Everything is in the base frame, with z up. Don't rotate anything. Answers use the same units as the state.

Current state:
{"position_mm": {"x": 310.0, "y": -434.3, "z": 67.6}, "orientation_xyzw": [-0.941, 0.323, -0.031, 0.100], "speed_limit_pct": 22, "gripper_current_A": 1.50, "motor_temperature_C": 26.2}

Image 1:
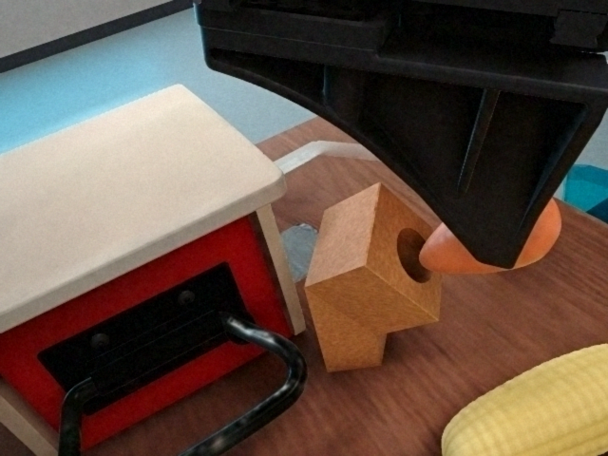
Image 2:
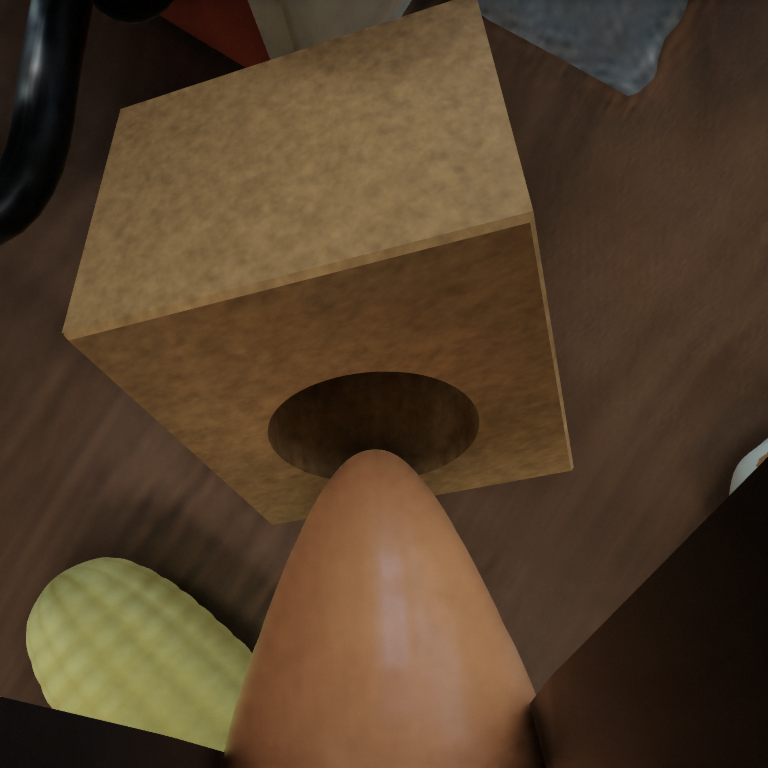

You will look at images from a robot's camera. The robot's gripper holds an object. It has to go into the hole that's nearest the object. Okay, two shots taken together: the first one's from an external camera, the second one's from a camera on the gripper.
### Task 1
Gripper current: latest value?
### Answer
1.50 A
